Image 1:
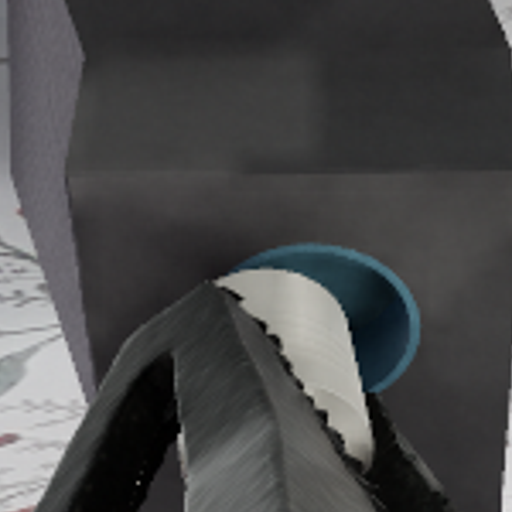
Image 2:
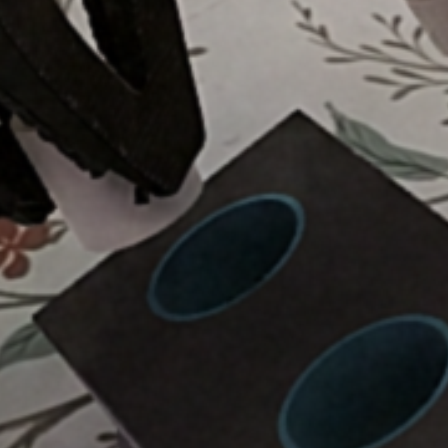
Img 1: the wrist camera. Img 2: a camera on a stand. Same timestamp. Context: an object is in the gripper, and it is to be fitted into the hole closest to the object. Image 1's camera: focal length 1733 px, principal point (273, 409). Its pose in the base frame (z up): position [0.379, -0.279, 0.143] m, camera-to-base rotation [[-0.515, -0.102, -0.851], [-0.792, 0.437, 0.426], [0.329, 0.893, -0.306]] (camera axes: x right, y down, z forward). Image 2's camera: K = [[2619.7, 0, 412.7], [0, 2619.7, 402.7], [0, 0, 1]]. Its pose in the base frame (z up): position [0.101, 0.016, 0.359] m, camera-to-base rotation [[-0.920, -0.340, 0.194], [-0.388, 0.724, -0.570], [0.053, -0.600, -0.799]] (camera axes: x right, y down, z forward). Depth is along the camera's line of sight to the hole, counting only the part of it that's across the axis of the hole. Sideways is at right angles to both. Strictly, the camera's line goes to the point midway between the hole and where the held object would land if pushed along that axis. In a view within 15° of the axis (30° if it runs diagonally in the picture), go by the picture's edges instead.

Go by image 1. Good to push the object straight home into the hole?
No. Tilt the object's rear end 6° to the left and 5° away from the viewer, pivoting on its leading end. Move the object 5.7 mm to the right and 6.7 mm away from the viewer. Then guide it straight in.
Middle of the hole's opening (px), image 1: (310, 331)
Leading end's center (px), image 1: (260, 342)
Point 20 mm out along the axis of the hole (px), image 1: (310, 449)
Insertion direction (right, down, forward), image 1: [0.02, -0.68, 0.73]
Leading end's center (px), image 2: (141, 212)
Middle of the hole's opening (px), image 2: (225, 256)
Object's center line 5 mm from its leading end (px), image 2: (124, 183)
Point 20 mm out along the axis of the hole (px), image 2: (150, 151)
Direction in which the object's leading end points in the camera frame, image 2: [0.42, 0.78, 0.46]
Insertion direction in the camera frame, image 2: [0.47, 0.69, 0.55]
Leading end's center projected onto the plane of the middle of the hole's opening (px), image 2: (178, 263)
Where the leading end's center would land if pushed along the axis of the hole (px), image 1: (262, 285)
